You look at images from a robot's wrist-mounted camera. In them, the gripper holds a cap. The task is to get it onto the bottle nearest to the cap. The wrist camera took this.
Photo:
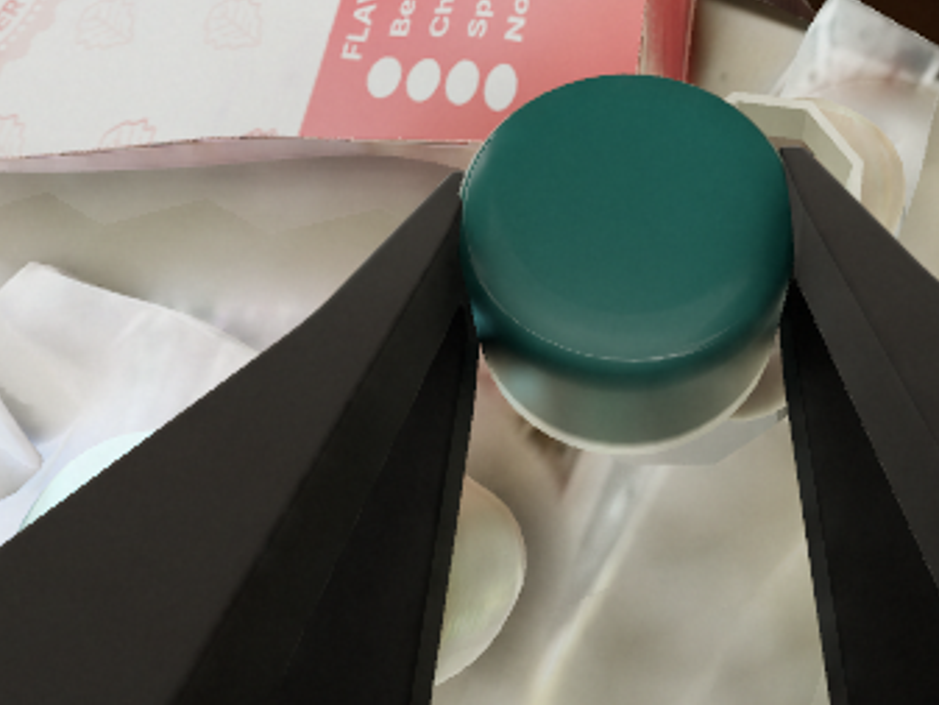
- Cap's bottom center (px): [627, 298]
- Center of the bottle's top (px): [761, 188]
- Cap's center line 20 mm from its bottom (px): [627, 209]
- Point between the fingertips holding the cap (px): [628, 200]
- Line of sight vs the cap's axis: 26°

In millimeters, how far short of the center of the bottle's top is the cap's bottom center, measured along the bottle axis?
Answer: Can't tell exactly from nearly end-on: about 10 to 26 mm. A look from the side would settle it.
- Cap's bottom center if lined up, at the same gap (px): [760, 151]
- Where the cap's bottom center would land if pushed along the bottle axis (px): [648, 315]

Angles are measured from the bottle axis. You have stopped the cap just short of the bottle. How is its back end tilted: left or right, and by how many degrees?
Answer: Right, 7°

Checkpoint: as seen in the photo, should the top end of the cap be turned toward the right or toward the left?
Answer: left

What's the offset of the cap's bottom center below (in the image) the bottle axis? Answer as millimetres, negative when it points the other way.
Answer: 17.4

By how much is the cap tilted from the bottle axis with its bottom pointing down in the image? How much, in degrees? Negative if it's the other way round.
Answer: 21

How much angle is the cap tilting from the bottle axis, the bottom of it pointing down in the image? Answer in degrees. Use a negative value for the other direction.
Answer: 21
